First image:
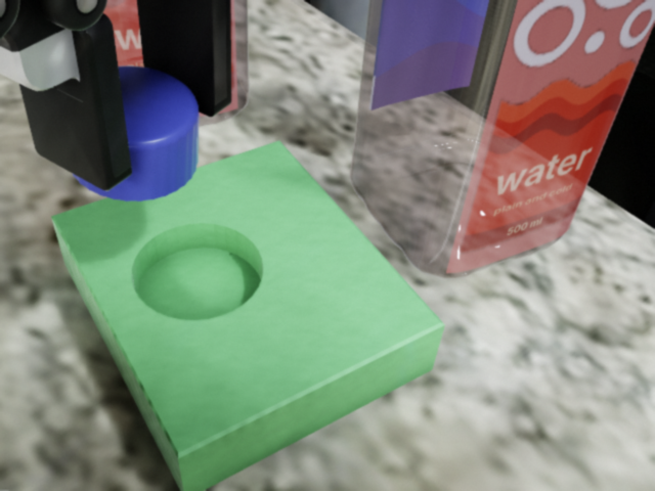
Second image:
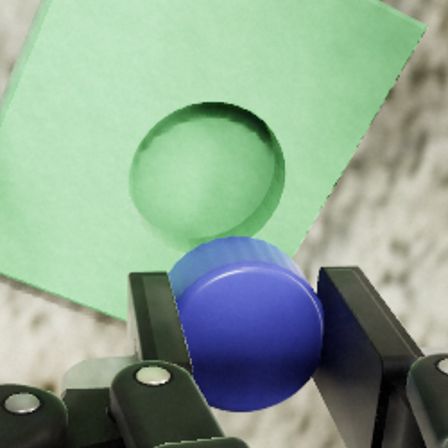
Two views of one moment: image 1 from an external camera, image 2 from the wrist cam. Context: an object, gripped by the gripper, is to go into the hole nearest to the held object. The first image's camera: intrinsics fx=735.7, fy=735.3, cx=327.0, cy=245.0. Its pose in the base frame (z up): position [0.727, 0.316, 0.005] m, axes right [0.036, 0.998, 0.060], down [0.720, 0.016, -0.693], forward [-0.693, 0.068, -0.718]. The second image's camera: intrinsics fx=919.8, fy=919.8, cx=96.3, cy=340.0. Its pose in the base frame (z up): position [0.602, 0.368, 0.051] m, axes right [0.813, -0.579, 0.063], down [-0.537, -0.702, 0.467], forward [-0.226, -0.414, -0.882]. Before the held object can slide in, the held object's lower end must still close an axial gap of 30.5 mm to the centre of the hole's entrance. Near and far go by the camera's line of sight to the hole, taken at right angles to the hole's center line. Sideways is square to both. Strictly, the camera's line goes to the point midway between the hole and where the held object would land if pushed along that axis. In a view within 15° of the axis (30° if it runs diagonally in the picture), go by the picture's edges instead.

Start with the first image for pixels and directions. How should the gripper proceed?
Tilt the object's rear end 5.9° to the left and 3.2° further from the camera, pivoting on its leading end. Shift the object 12.2 mm to the right and 11.9 mm nearer to the camera. Then slide it straight in.
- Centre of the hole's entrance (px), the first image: (198, 268)
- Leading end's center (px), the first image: (133, 156)
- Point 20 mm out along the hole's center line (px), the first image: (192, 214)
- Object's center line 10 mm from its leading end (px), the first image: (133, 124)
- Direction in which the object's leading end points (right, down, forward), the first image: [-0.17, 0.66, 0.73]
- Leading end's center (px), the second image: (232, 311)
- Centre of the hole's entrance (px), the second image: (207, 181)
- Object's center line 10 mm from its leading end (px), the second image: (241, 329)
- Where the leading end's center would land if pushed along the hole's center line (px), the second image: (206, 252)
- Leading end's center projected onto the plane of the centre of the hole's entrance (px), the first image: (148, 243)
